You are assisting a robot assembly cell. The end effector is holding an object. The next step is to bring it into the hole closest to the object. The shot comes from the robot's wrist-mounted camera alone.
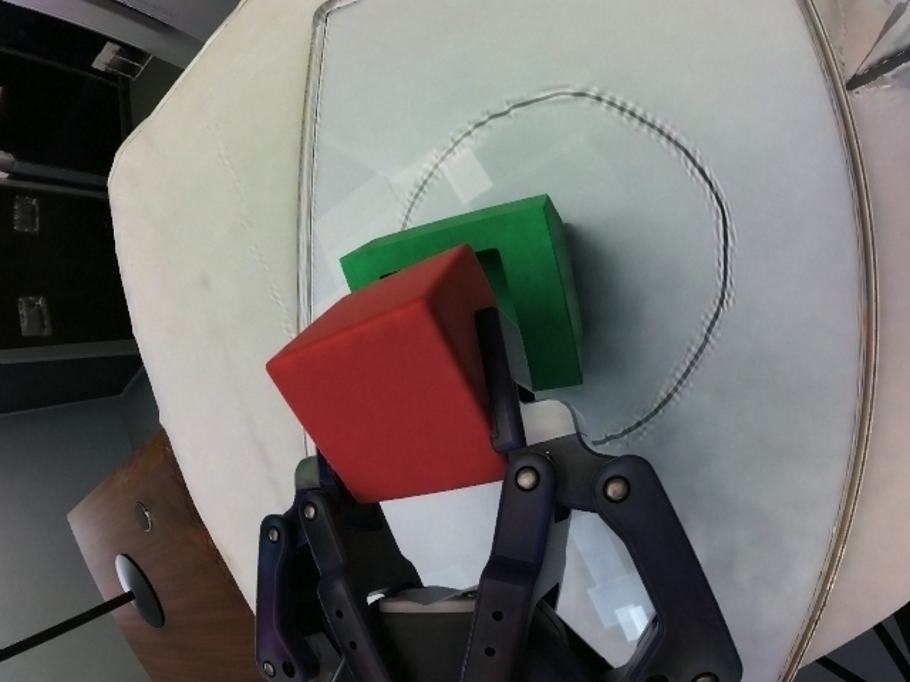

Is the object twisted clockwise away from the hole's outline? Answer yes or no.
No
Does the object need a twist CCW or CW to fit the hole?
It needs a 9° twist CW.
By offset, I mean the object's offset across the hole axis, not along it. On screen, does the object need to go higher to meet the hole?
No
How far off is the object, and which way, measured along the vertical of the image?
9 mm toward the top
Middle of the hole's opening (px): [453, 321]
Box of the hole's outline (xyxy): [378, 247, 529, 383]
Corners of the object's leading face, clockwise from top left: [342, 296], [470, 240], [531, 376], [408, 411]
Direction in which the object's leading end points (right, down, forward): [0.21, -0.44, 0.87]
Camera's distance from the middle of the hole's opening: 17.9 cm
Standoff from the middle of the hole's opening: 32 mm
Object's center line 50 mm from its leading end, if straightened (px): [379, 421]
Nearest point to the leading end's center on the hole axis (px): [431, 357]
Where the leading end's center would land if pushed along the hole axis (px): [456, 302]
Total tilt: 1 degree
